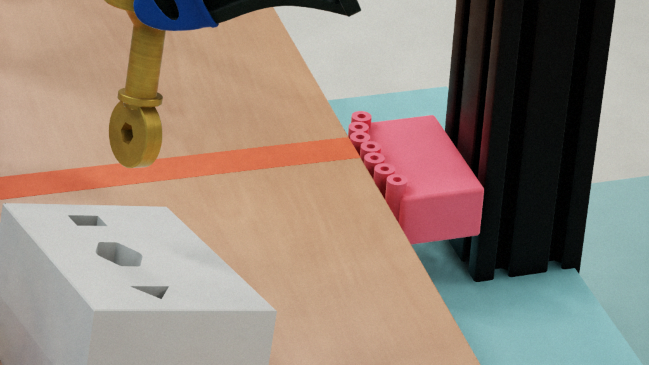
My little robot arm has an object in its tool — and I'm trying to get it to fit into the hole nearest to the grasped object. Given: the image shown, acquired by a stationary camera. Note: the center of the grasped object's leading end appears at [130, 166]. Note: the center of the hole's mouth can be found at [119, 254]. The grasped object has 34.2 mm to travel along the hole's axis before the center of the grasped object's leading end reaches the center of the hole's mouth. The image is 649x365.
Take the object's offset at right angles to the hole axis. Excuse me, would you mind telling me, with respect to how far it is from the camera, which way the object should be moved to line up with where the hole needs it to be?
Nearer the camera
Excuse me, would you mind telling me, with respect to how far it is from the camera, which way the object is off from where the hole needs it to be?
Too far from the camera
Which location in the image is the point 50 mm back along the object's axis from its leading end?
[147, 46]
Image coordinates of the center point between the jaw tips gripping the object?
[135, 1]
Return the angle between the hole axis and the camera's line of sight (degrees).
72 degrees
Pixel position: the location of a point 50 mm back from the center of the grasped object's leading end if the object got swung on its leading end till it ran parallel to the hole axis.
[147, 46]
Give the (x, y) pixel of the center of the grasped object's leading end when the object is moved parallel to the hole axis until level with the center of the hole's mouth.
[120, 245]
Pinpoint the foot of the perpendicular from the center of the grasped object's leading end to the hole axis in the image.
[130, 173]
